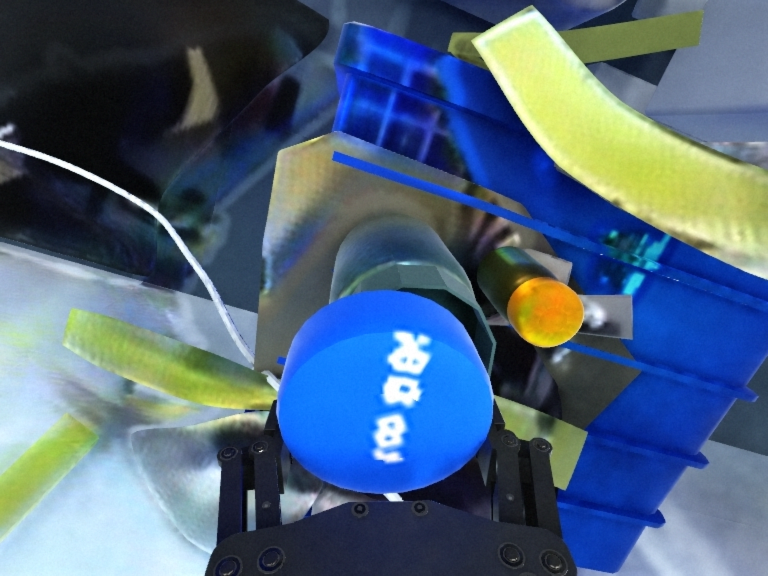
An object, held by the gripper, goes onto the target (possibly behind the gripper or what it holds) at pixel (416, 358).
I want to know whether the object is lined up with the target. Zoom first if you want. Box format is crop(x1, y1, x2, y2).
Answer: crop(280, 160, 640, 520)
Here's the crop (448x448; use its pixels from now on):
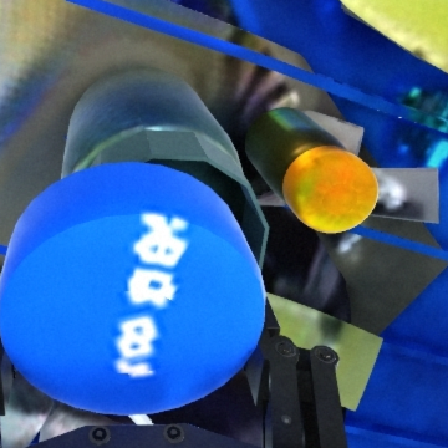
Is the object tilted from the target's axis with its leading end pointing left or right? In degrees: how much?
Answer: Right, 1.8°
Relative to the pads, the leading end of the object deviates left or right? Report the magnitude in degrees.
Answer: Left, 0.5°
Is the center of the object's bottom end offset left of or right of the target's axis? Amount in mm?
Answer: Left, 14.5 mm
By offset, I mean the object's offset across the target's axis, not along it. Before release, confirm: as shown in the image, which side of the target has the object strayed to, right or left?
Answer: Left
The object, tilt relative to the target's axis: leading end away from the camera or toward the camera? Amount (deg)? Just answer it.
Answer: Toward, 5.3°
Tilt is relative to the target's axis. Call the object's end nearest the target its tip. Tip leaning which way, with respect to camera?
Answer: Toward the camera.
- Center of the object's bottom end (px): x=127, y=265
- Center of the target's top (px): x=169, y=247
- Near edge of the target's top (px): x=154, y=154
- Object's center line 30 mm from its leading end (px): x=131, y=335
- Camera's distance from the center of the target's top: 18.2 cm
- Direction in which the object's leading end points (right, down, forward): [-0.04, -0.44, 0.90]
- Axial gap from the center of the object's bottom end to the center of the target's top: 10.1 mm
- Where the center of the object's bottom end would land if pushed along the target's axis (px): x=125, y=249
